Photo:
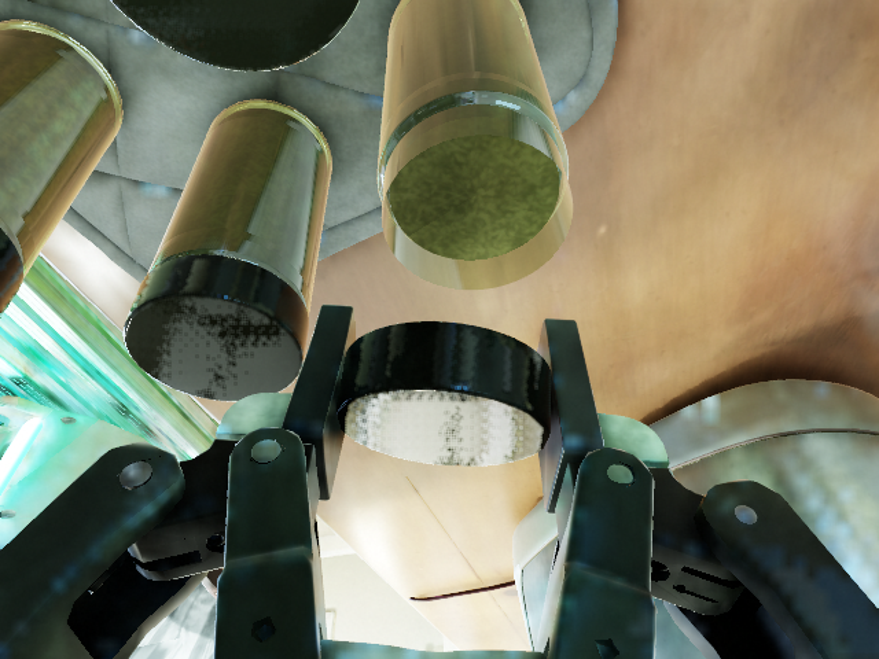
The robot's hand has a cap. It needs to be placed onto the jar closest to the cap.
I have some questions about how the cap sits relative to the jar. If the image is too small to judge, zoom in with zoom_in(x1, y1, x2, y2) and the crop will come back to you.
zoom_in(170, 30, 700, 560)
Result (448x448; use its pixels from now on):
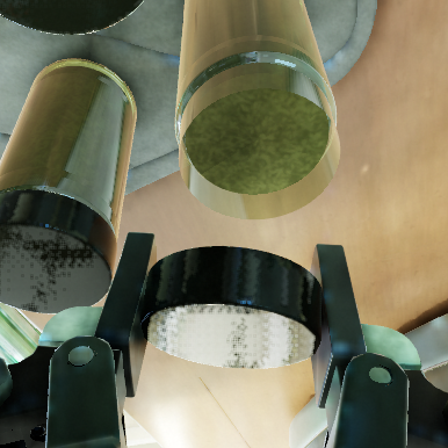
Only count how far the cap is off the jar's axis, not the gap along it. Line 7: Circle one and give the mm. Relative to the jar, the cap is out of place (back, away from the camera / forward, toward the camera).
Back, away from the camera, 23.4 mm
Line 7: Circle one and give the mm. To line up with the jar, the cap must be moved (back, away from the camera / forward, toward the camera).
Forward, toward the camera, 23.4 mm
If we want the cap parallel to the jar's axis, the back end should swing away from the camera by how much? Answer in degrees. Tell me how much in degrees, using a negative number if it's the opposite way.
-12
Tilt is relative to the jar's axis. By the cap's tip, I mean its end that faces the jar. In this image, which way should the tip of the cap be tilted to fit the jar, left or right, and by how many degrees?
Left, 8 degrees
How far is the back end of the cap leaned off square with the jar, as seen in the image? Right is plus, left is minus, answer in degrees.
-8°
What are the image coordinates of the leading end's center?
(234, 290)
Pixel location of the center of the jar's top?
(256, 140)
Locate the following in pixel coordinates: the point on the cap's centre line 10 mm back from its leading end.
(230, 326)
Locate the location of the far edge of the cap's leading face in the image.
(241, 323)
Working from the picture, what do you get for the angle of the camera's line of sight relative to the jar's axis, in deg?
35°
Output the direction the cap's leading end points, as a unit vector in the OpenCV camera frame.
[0.10, -0.86, 0.50]
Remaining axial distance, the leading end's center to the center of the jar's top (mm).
30.1 mm
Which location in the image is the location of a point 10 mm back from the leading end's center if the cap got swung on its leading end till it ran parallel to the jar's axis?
(235, 322)
